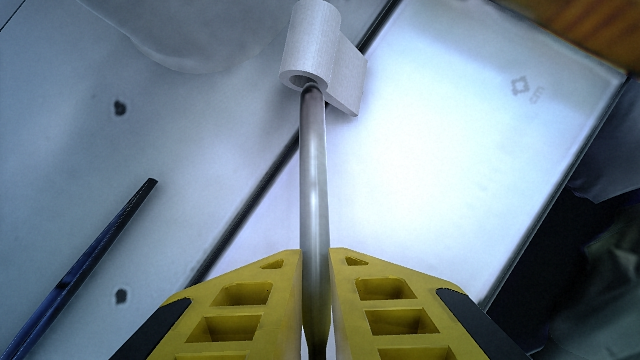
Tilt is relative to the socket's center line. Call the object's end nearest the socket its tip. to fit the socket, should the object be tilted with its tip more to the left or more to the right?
right
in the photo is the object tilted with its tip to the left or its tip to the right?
left
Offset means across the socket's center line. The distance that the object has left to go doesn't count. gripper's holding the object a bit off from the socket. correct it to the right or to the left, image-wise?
to the left
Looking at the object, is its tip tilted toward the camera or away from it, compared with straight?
away
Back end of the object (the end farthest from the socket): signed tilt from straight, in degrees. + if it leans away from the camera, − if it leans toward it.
-18.8°
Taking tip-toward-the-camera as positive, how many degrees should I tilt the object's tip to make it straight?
18.8 degrees
